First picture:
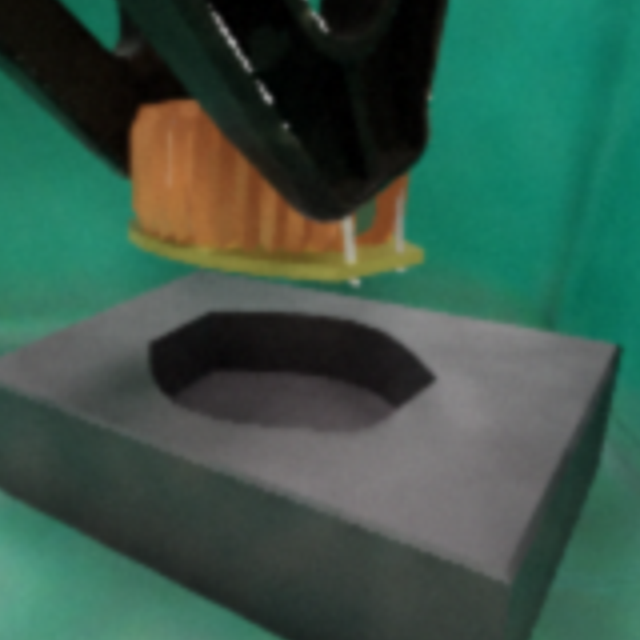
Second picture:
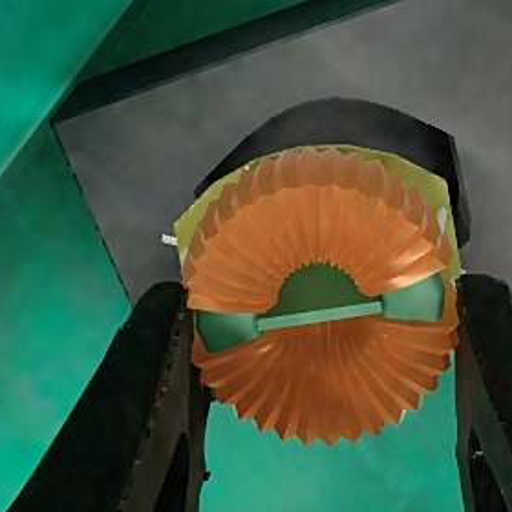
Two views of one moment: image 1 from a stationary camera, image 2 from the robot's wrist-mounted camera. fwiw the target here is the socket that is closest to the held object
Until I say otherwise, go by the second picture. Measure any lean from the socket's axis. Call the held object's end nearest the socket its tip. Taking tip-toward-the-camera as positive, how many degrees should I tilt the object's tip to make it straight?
7 degrees
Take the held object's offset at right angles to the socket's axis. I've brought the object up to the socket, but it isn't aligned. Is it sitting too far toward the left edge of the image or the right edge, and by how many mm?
The left edge, 3.1 mm
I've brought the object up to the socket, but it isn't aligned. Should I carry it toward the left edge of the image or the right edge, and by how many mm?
The right edge, 3.1 mm
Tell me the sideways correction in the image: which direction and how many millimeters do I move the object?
Right, 3.1 mm
